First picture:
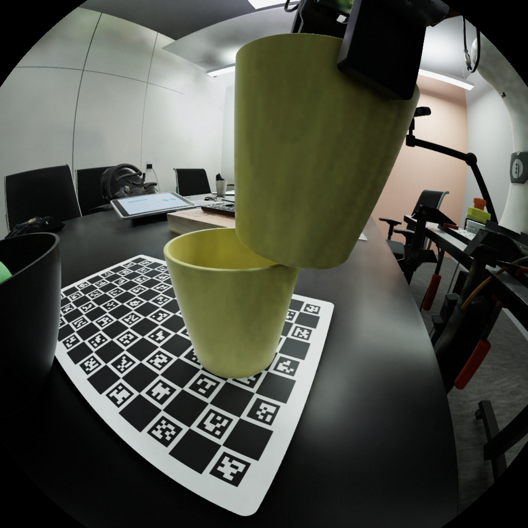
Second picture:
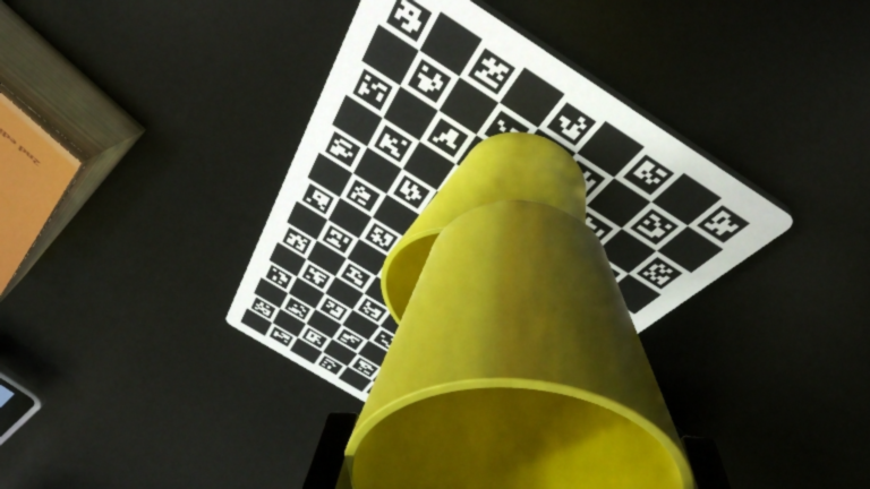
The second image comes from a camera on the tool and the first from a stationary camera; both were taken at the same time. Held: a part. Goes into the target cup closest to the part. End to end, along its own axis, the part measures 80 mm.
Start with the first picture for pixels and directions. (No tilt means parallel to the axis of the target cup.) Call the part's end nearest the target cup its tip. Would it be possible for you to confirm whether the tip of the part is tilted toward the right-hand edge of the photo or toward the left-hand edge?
It is tilted toward the left-hand edge.
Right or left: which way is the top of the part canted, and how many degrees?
Right, 6 degrees
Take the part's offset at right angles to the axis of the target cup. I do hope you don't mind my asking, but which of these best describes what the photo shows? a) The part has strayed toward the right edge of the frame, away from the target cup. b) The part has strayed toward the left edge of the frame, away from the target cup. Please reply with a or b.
a
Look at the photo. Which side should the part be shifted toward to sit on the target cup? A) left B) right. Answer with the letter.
A
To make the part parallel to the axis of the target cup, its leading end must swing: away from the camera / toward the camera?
toward
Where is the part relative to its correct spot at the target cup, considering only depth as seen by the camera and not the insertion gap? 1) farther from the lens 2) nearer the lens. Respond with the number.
2
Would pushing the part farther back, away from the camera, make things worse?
No
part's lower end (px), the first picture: x=293, y=238
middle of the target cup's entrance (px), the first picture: x=233, y=242
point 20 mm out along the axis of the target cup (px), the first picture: x=234, y=207
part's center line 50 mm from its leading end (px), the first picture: x=315, y=137
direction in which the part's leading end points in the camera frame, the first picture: [-0.16, 0.83, 0.53]
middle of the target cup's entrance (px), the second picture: x=478, y=308
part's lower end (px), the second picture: x=516, y=271
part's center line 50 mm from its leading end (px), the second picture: x=514, y=391
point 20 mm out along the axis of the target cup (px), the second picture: x=463, y=349
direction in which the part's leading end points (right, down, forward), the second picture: [0.12, -0.60, 0.79]
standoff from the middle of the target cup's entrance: 7.0 mm
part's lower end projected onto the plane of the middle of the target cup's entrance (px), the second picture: x=520, y=257
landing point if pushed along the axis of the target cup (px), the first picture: x=291, y=251
